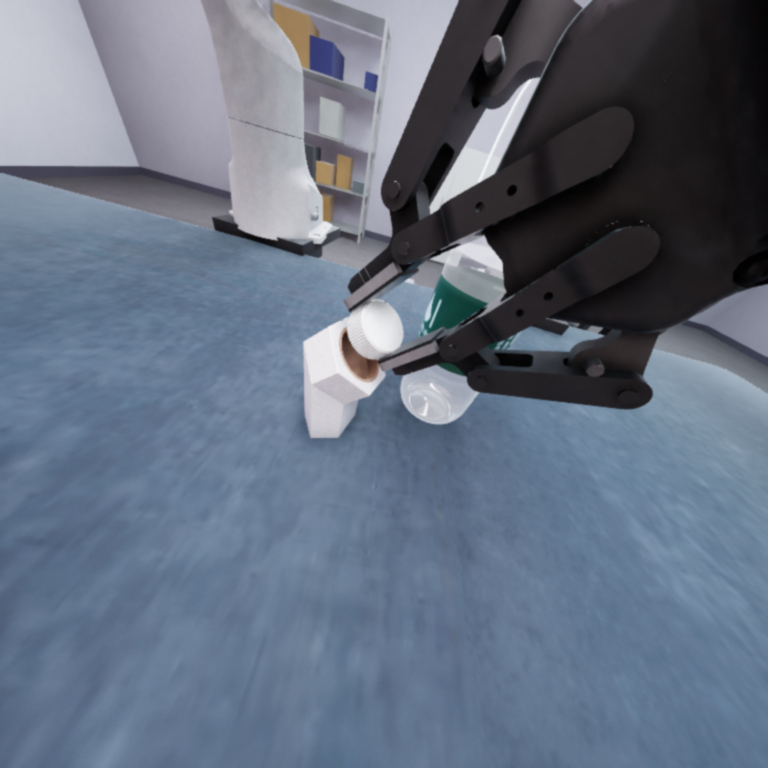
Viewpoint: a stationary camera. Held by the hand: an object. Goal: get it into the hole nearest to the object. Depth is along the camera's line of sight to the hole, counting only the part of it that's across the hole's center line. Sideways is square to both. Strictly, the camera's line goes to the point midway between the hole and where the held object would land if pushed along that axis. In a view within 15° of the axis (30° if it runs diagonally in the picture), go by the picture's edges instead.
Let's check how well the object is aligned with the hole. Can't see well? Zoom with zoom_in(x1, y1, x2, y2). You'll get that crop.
zoom_in(280, 270, 430, 420)
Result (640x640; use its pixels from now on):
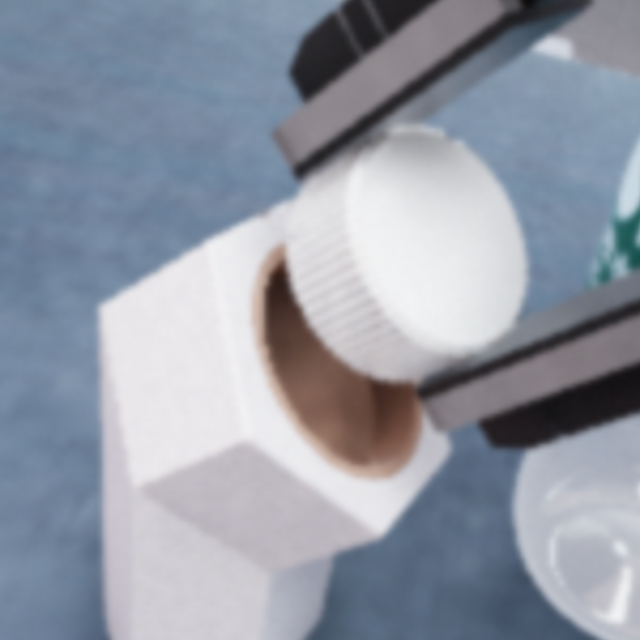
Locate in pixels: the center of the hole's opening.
(345, 358)
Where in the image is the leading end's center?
(381, 272)
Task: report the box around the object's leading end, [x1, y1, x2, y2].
[285, 163, 464, 382]
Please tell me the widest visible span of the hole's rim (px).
230 px
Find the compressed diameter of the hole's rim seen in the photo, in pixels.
129 px
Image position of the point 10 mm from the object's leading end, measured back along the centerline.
(428, 248)
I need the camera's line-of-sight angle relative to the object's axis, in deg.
43°
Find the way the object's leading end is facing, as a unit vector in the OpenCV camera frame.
[-0.65, 0.15, 0.74]
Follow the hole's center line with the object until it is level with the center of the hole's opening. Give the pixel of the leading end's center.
(318, 304)
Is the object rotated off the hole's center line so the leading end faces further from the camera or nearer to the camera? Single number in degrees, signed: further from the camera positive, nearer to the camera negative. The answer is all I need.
16
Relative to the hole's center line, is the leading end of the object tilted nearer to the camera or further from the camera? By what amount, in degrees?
further, 16°
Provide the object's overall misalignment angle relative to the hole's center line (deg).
16°
